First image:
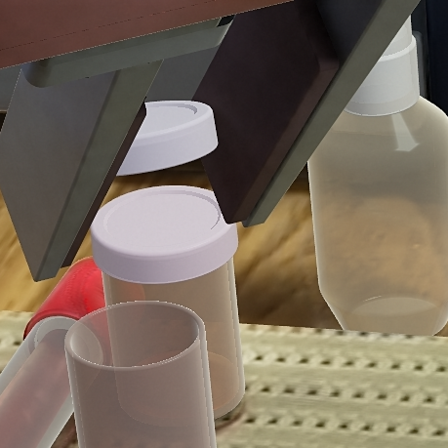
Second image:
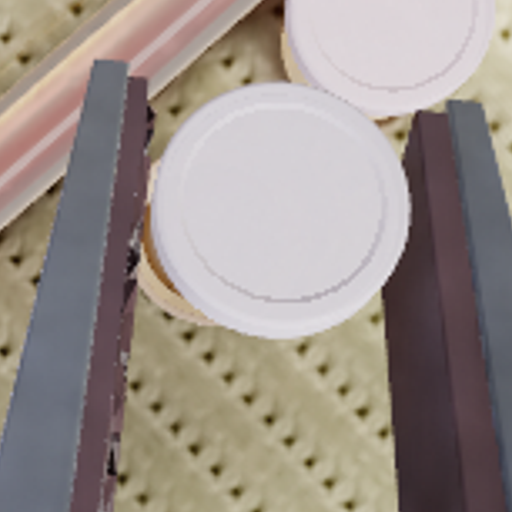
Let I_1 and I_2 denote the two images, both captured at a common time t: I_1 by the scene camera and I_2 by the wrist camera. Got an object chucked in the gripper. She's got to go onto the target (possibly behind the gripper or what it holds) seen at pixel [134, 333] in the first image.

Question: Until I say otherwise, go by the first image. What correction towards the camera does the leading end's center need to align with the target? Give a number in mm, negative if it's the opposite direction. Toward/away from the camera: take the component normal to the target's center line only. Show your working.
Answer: Leading end at (139, 156), target at (134, 333)
Gap along the axis ≈ 27.7 mm
Pushed straight on, it lands at (158, 319)
Its miss has a component of 11.1 px further from the camera
Scale that way ≈ 3.17 px/mm
Offset = 11.1 / 3.17 = 3.5 mm
=> 3.5

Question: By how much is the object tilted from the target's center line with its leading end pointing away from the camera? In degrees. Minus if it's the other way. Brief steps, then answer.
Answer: Leading end at (139, 156)
10 mm back along its center line: (129, 90)
If it were straight, that would be at (132, 94)
The difference has a component of 6.5 px further from the camera
At about 2.85 px/mm, that's 6.5 / 2.85 = 2.3 mm
Its back end leans asin(2.3 / 10) = 13° that way, so its leading end points nearer to the camera
=> -13

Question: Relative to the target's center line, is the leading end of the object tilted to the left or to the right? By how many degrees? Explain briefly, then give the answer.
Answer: Leading end at (139, 156)
10 mm back along its center line: (129, 90)
If it were straight, that would be at (132, 94)
The difference has a component of 2.7 px to the left
At about 6.82 px/mm, that's 2.7 / 6.82 = 0.4 mm
Its back end leans asin(0.4 / 10) = 2° that way, so its leading end points to the right
=> right, 2°
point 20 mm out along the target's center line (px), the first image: (120, 216)
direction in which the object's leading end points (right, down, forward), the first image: [0.15, 0.95, 0.26]
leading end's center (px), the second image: (275, 215)
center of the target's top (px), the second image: (216, 232)
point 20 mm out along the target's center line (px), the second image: (220, 230)
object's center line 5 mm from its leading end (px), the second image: (282, 202)
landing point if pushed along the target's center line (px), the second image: (260, 219)
